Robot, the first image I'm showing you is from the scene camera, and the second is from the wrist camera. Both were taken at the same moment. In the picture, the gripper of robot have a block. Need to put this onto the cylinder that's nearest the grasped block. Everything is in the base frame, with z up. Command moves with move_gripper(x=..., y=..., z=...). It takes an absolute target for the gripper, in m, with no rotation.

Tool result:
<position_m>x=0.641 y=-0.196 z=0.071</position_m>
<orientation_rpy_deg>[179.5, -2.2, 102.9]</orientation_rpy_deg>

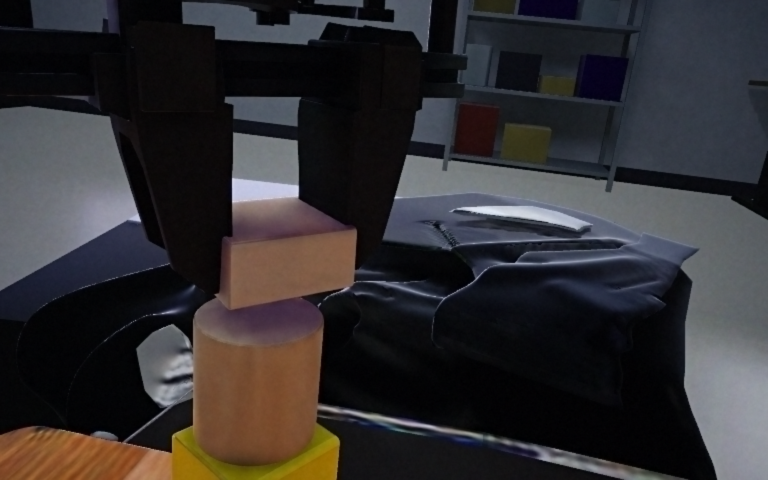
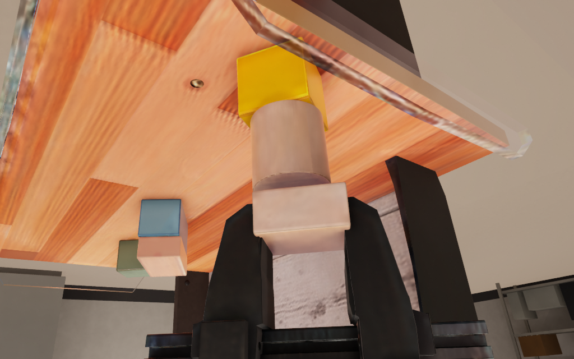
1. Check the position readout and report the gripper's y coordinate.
-0.196 m
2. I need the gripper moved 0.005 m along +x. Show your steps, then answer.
Now at x=0.641 y=-0.196 z=0.071
Move by x=0.005 y=0.000 z=0.000
x: 0.641 + 0.005 = 0.646
y: -0.196 + 0.000 = -0.196
z: 0.071 + 0.000 = 0.071
=> move_gripper(x=0.646, y=-0.196, z=0.071)
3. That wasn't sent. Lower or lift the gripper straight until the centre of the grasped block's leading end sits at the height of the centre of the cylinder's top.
move_gripper(x=0.641, y=-0.196, z=0.064)
